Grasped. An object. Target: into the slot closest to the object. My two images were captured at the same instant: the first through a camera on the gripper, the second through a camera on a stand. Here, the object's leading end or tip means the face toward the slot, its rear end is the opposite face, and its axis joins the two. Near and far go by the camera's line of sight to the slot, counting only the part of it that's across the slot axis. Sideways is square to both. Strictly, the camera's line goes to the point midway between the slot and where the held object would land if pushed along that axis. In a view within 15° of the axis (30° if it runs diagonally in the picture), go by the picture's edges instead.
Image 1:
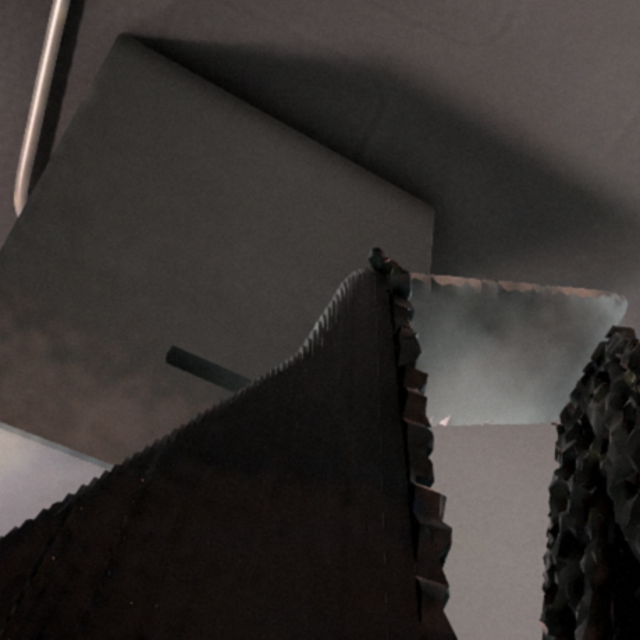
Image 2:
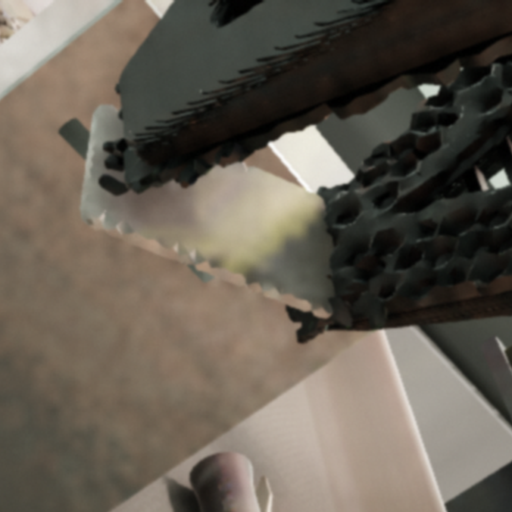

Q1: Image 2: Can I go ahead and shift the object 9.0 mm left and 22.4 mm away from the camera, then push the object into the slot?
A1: Not yet. Tilt the object's rear end 16° toward the camera, pivoting on its leading end. Turn it 22° clockwise, as seen from its rear end. Then make that move, and guide it straight in.
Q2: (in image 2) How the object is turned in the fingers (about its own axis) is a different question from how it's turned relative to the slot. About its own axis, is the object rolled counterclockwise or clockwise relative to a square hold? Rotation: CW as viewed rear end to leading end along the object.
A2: Counterclockwise
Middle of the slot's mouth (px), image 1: [273, 399]
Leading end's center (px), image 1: [452, 423]
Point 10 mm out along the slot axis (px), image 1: [307, 359]
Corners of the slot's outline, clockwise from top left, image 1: [169, 343], [371, 433], [369, 451], [163, 362]
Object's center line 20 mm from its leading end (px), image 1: [523, 283]
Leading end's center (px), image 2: [217, 154]
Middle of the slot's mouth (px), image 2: [143, 204]
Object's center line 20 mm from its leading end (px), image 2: [219, 275]
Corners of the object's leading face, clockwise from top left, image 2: [99, 96], [329, 197], [322, 206], [93, 106]
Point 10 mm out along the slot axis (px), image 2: [139, 235]
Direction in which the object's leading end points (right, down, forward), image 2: [-0.11, -0.74, 0.66]
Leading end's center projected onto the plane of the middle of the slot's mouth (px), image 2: [216, 63]
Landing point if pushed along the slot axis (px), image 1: [313, 555]
